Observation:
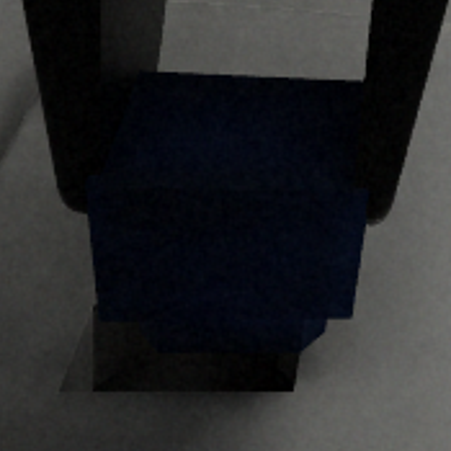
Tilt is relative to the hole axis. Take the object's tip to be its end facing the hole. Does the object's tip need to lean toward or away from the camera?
It needs to lean toward the camera.
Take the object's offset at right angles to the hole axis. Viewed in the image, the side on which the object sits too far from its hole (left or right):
Right
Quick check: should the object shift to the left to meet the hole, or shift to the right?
It should shift to the left.
